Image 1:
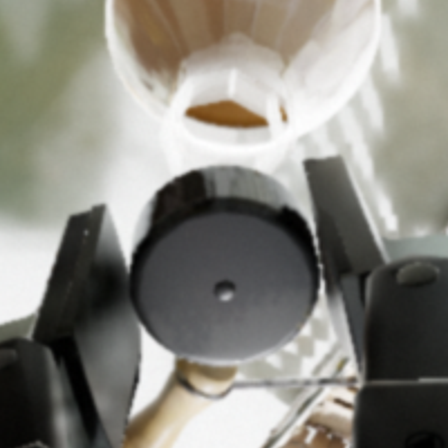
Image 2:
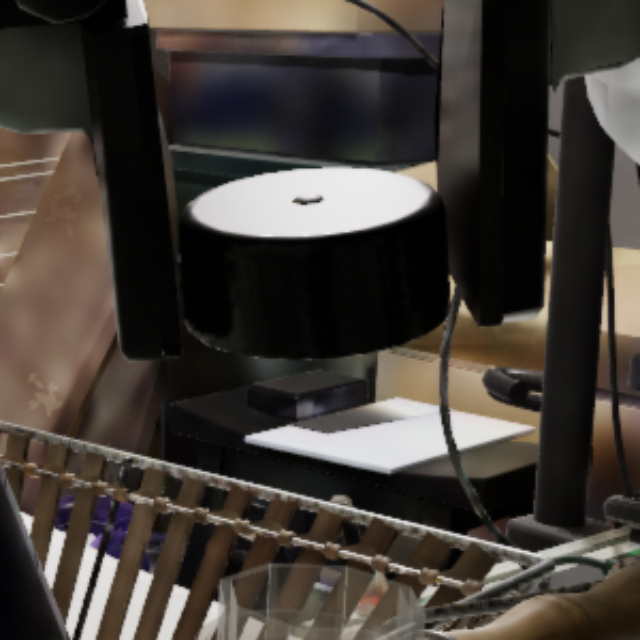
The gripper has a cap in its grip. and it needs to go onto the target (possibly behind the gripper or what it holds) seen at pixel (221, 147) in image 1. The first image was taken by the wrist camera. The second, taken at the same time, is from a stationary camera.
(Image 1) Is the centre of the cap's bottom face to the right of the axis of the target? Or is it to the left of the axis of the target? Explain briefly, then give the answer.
Leading end at [222, 248], target at [221, 147]
Gap along the axis ≈ 34.9 mm
Pushed straight on, it lands at [232, 136]
Its miss has a component of 9.4 px to the right
Scale that way ≈ 5.09 px/mm
Offset = 9.4 / 5.09 = 1.8 mm
=> right
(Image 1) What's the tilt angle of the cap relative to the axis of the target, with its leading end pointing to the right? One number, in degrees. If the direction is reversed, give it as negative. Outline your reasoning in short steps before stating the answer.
Leading end at [222, 248]
10 mm back along its center line: [223, 279]
If it were straight, that would be at [218, 289]
The difference has a component of 3.4 px to the right
At about 6.51 px/mm, that's 3.4 / 6.51 = 0.5 mm
Its back end leans asin(0.5 / 10) = 3° that way, so its leading end points to the left
=> -3
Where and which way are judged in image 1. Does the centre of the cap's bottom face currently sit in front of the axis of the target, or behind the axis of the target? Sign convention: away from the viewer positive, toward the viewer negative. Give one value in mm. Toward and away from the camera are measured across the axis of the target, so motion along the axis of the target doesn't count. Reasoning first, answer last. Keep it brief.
Image 1: leading end at [222, 248], target at [221, 147]
Image 2: leading end at [315, 312], target at [320, 595]
Let g be the gap along the axis, d the offset away from image 1's camera, and s the offset to the right in image 1
s ≈ 1.9 mm
In image 1 it looks 16.5 mm out along the axis: 0.54 g + 0.84 d - 0.01 s = 16.5
In image 2 it looks 32.1 mm out along the axis: 0.94 g + 0.33 d + 0.06 s = 32.1
Solving: g = 35.0 mm, d = -2.9 mm
=> -2.9
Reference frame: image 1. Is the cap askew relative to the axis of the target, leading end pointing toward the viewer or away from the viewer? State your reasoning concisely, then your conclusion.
If it were straight, the cap would be seen about 39° from end-on
It's seen about 28° from end-on
Its back end leans 39 - 28 = 11° toward the viewer, so its leading end points away from the viewer
=> away
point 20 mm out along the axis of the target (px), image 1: [215, 207]
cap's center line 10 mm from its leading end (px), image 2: [312, 228]
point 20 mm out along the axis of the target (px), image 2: [329, 434]
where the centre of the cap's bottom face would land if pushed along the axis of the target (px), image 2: [299, 601]
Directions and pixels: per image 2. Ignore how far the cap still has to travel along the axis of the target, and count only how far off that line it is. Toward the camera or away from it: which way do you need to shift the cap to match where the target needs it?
Away
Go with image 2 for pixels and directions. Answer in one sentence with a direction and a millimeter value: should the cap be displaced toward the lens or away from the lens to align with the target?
It should be displaced 2.4 mm away from the lens.
